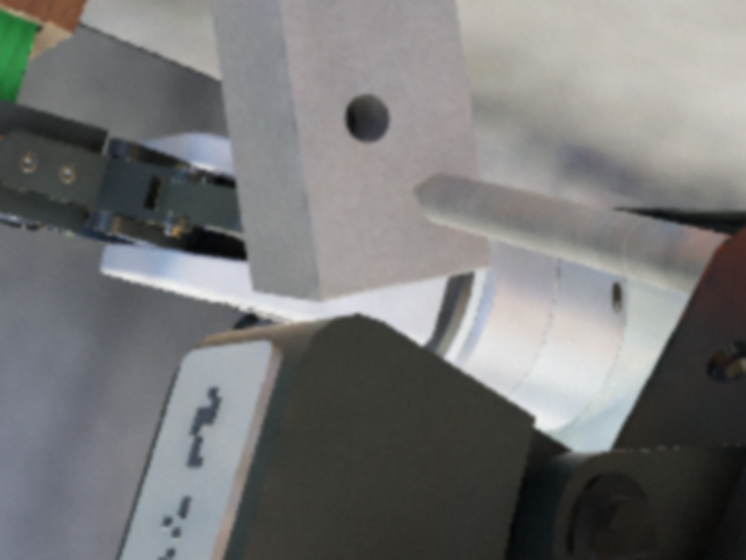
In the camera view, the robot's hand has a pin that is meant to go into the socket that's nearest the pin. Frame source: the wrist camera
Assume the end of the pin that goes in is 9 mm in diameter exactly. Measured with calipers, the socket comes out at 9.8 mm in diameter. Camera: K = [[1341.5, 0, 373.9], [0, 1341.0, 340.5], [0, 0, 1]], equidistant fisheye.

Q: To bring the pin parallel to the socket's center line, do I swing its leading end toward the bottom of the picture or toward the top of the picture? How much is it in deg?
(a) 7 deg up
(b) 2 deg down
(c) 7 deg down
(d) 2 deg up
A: c

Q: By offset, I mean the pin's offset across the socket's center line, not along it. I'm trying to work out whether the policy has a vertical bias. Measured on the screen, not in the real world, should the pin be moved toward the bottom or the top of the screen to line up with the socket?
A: Top

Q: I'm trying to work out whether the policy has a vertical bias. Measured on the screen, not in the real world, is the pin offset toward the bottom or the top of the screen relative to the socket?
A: Bottom

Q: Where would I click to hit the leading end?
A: (420, 192)

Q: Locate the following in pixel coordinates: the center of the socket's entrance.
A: (367, 118)

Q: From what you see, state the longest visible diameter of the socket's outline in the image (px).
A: 49

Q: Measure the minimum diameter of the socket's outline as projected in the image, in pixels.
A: 44

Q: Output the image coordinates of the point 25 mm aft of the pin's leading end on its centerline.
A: (488, 209)

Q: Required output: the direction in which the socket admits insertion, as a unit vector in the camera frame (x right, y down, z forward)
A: [-0.43, -0.09, 0.90]

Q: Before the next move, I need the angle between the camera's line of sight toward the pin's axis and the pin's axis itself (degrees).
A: 28

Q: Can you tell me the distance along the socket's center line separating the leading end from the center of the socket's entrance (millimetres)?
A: 21.7

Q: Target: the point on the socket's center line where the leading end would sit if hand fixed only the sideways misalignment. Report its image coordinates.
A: (418, 111)

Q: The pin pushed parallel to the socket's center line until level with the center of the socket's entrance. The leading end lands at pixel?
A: (370, 193)

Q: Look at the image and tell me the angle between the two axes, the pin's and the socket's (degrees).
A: 7
